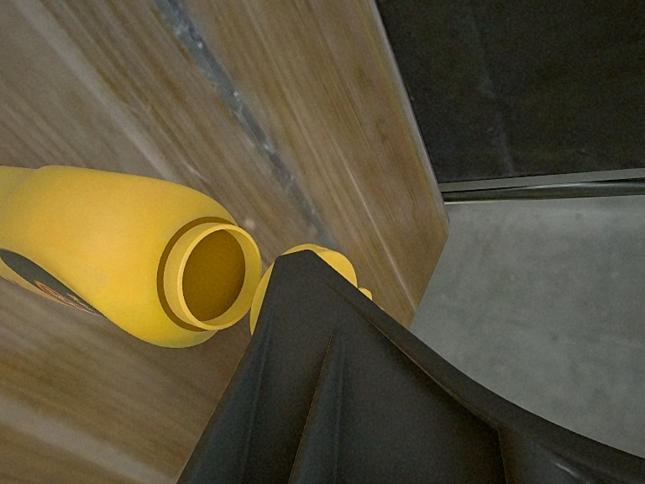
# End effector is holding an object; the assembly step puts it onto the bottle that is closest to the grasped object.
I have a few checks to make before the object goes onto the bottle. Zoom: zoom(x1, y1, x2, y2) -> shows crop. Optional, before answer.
zoom(110, 80, 390, 360)
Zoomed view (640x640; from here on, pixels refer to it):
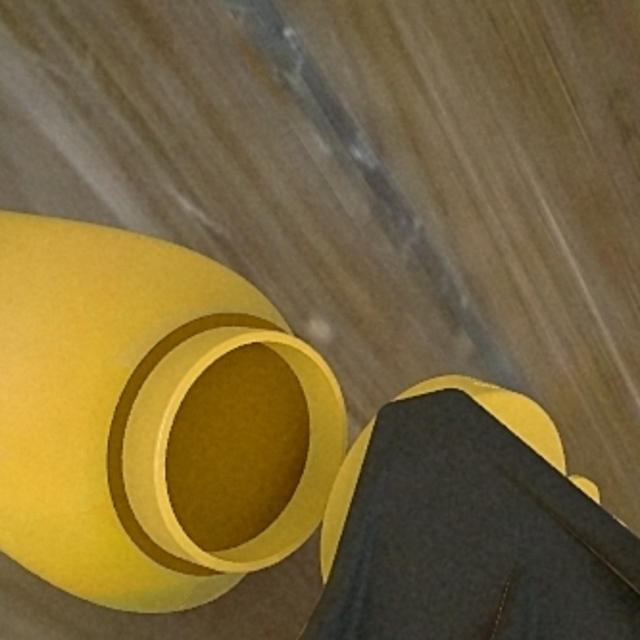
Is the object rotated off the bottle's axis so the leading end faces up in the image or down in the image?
up
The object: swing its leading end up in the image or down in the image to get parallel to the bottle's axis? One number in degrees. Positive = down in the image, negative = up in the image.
+9
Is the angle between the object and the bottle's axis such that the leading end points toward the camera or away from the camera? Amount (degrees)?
away, 1 degree
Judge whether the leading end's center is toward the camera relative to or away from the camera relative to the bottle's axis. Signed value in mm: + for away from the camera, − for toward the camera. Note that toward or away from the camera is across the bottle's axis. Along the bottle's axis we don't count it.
+16
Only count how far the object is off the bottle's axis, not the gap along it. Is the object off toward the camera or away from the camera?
away from the camera
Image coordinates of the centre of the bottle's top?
(261, 452)
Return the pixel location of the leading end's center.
(429, 508)
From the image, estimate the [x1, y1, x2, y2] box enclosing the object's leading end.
[319, 374, 519, 638]
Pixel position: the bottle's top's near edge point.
(158, 427)
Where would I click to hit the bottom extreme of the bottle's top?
(229, 574)
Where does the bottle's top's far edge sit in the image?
(346, 472)
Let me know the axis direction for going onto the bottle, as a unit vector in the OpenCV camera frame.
[-0.79, -0.10, 0.61]
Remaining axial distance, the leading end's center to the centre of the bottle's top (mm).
20 mm
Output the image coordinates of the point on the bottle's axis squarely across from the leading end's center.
(359, 473)
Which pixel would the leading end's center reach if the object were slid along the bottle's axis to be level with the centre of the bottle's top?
(333, 485)
